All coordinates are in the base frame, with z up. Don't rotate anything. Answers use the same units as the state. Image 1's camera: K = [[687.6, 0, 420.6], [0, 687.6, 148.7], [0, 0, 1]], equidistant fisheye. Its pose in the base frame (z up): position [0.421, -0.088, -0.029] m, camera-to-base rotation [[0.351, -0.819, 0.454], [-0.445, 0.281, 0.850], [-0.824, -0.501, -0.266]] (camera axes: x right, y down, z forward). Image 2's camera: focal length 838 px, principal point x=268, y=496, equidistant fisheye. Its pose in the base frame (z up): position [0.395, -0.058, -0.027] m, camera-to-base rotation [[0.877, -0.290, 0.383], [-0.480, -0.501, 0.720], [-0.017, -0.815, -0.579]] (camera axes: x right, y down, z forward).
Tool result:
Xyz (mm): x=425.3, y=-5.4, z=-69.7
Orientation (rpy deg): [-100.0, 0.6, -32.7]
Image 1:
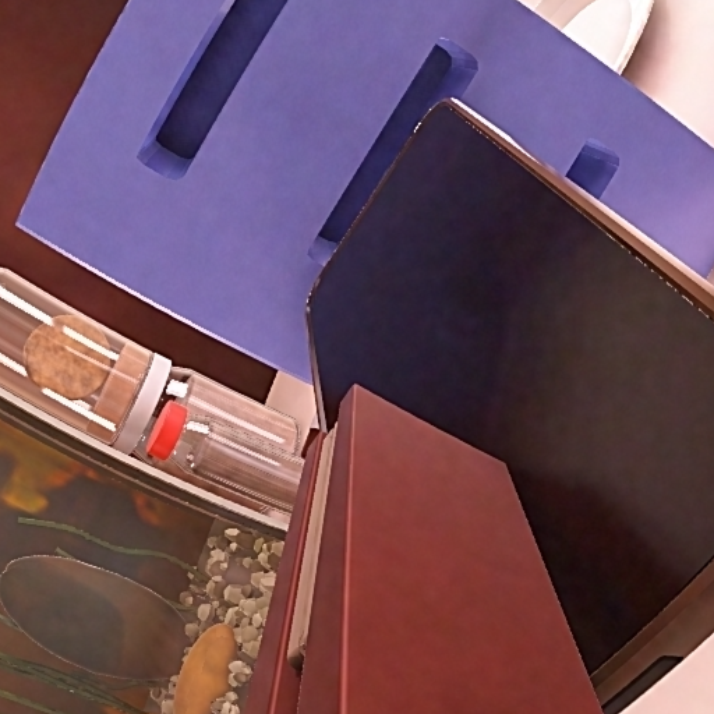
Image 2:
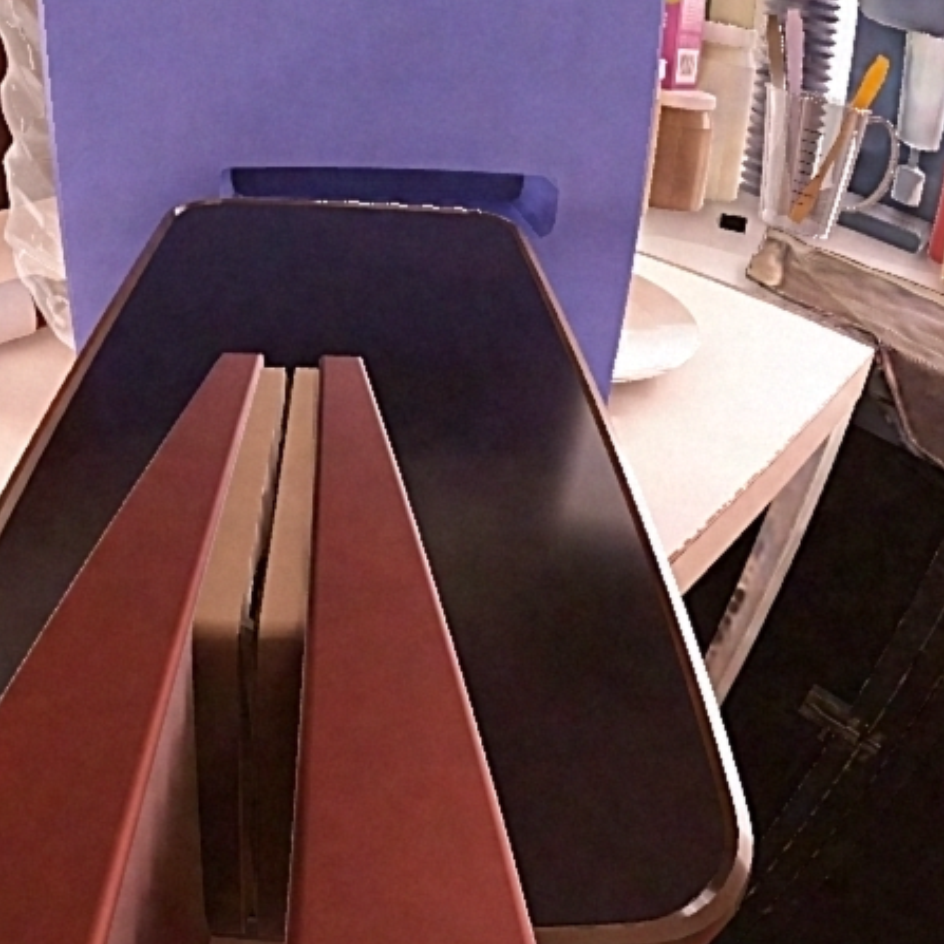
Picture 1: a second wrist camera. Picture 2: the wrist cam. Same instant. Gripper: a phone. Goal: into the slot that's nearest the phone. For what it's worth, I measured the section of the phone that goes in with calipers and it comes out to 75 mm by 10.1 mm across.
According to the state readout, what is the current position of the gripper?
x=425.3, y=-5.4, z=-69.7

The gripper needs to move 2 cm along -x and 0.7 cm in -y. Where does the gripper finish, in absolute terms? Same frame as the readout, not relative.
x=405.3, y=-12.4, z=-69.7

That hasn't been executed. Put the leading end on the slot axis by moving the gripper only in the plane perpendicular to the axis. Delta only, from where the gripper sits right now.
x=10.5, y=-6.2, z=0.4
